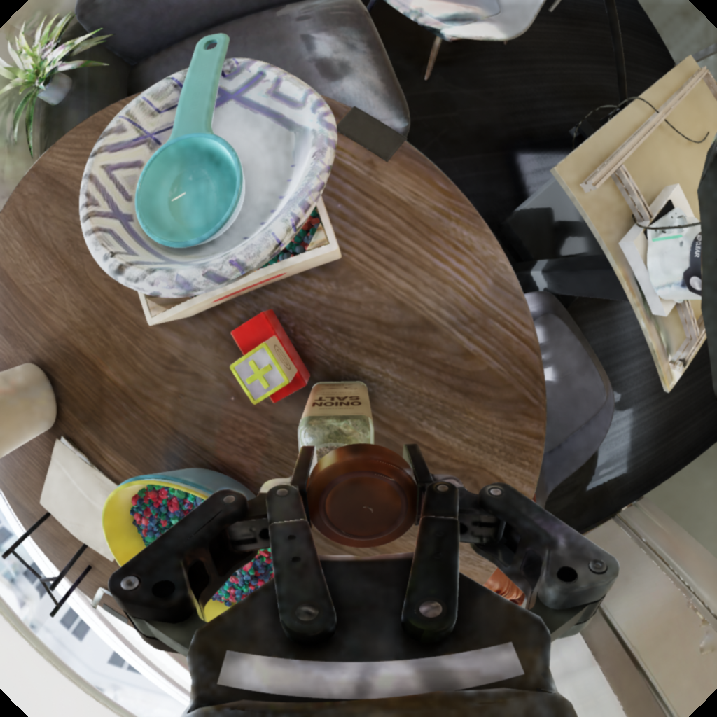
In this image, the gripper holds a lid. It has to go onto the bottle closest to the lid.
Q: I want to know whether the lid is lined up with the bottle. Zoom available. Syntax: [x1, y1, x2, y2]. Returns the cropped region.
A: [220, 340, 450, 570]
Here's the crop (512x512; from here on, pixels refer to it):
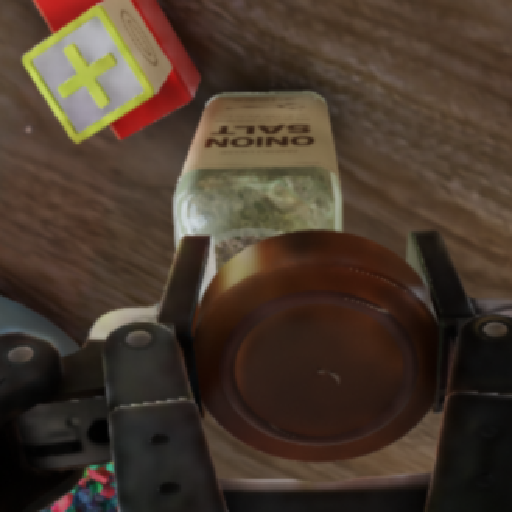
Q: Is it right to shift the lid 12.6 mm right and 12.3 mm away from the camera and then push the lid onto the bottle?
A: No. That move goes the wrong way. Move the lid 12.6 mm left and 12.3 mm away from the camera. Then slide it straight on.
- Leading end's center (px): (317,335)
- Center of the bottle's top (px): (256,301)
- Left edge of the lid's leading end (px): (195,332)
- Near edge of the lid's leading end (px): (320,227)
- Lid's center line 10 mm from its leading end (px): (318,366)
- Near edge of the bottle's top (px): (255,226)
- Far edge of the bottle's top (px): (257,367)
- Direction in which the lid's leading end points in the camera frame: [-0.02, -0.20, 0.98]
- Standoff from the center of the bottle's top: 31.7 mm
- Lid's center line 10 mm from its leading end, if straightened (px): (319,367)
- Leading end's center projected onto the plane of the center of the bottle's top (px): (312,255)
